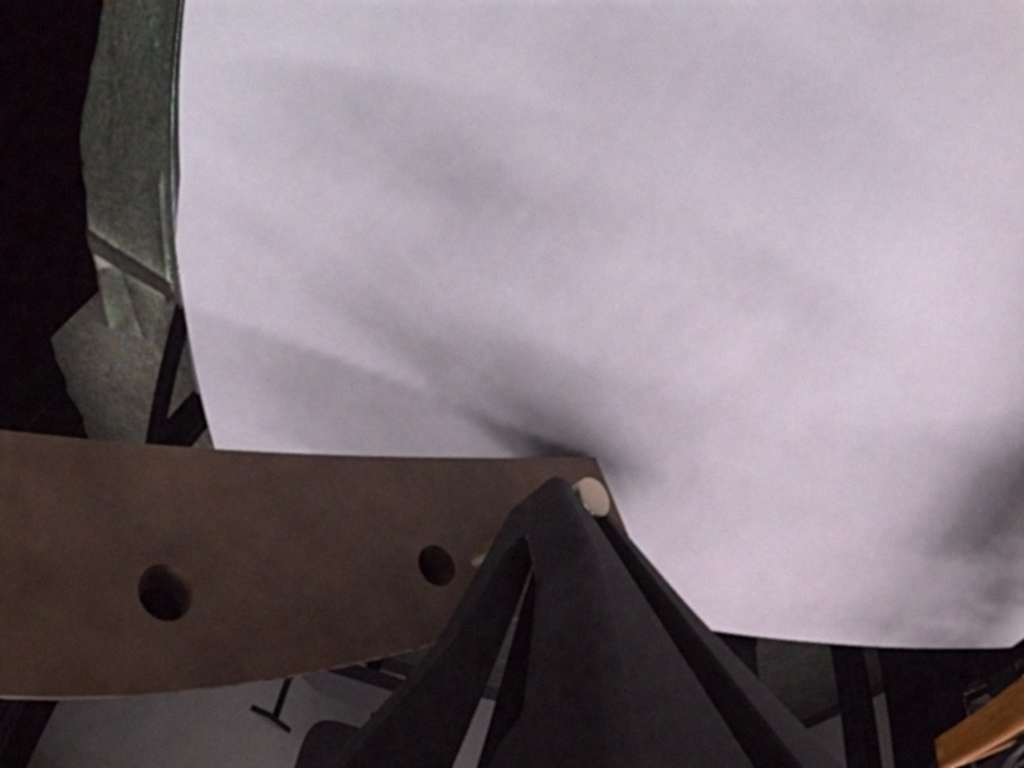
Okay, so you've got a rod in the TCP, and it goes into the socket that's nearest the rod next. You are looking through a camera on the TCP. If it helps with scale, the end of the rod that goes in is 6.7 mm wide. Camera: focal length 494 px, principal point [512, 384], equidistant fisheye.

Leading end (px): [477, 558]
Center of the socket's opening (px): [436, 565]
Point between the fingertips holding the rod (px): [555, 506]
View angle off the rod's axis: 37°
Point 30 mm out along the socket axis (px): [514, 524]
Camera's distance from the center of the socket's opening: 12.8 cm
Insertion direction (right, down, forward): [-0.65, 0.54, 0.54]
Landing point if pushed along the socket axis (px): [450, 571]
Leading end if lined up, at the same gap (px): [463, 551]
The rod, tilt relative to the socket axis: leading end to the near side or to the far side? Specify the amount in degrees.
Far side, 5°
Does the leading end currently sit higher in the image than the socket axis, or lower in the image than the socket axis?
Lower
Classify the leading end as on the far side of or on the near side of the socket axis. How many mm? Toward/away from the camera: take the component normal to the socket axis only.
Far side, 3 mm
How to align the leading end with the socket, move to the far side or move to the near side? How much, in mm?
Near side, 3 mm
